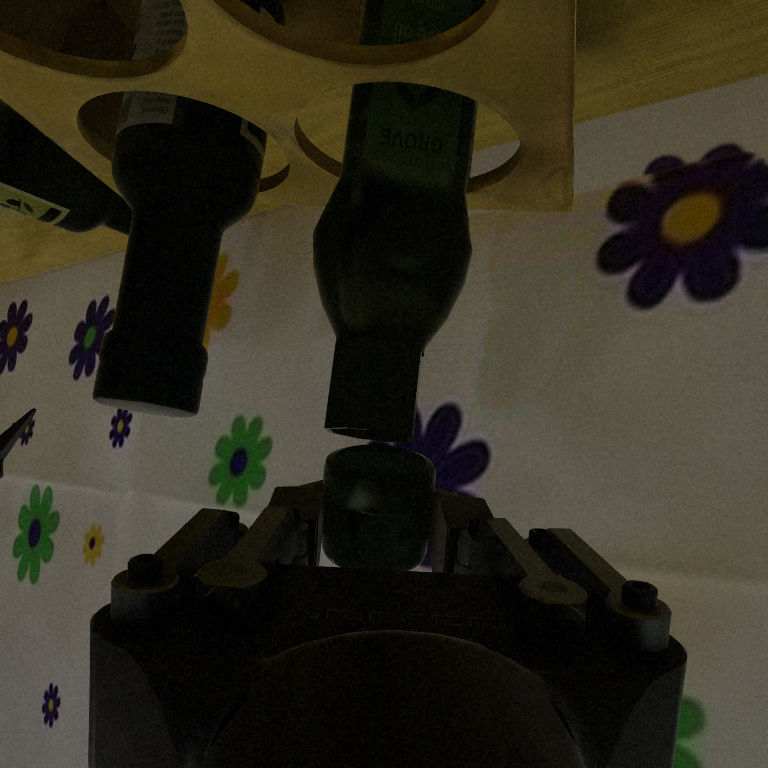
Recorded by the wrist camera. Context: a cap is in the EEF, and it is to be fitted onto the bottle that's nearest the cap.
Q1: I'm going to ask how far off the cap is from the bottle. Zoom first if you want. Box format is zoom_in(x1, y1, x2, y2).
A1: zoom_in(270, 340, 500, 570)
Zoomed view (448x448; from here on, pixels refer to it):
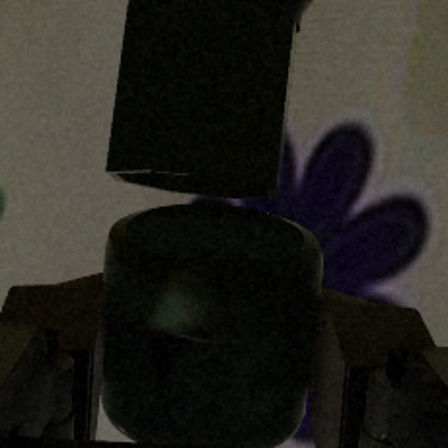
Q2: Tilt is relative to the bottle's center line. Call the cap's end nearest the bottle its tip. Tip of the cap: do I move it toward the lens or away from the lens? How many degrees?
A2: Away from the lens, 25°
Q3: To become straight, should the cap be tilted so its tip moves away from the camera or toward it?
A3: It should be tilted so its tip moves away from the camera.
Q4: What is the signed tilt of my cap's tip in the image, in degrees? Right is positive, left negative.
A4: -3°
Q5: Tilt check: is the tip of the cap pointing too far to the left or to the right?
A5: left
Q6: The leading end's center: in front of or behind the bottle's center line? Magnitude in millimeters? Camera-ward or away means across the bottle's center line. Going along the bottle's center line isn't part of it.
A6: Hard to tell from this view: somewhere between 3 mm in front and 8 mm behind. A closer look or another angle would help.
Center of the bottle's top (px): (193, 185)
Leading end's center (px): (215, 233)
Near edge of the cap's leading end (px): (214, 272)
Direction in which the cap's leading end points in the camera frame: [0.07, -0.97, -0.25]
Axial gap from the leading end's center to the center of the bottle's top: 7 mm
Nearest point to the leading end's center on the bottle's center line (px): (188, 229)
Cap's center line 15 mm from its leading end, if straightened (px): (203, 337)
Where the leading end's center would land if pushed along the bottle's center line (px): (221, 188)
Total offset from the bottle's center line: 4 mm
